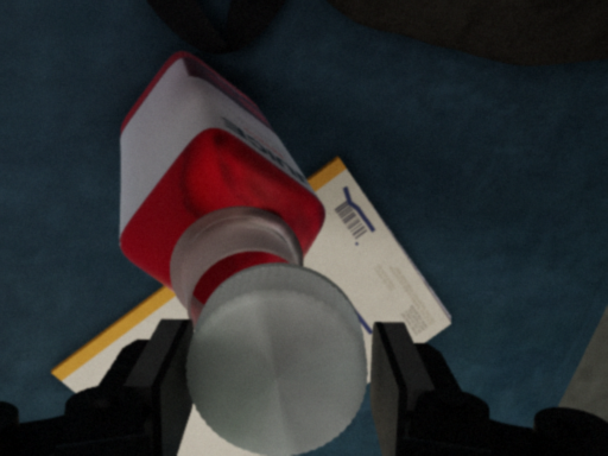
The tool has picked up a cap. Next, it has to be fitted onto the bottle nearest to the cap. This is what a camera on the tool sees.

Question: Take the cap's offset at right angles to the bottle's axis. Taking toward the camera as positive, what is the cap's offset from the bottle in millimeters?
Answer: 2.1 mm

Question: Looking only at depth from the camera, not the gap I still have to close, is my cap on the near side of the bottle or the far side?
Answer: It's on the near side.

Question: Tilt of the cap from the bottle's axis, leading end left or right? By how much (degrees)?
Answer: Right, 10.1°

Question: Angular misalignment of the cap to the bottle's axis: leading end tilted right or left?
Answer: Right

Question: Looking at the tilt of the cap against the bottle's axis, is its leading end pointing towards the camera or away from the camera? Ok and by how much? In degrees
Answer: Away, 14.7°

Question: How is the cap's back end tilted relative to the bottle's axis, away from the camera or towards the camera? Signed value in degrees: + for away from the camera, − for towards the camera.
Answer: -14.7

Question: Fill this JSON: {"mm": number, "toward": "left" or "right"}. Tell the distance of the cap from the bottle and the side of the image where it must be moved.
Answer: {"mm": 4.0, "toward": "left"}

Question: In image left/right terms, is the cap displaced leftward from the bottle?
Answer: No
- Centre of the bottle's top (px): (249, 303)
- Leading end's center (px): (279, 342)
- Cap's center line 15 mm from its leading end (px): (278, 370)
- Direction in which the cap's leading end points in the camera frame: [-0.01, -0.25, 0.97]
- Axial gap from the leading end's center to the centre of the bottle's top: 23.8 mm
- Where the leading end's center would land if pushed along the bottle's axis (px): (261, 292)
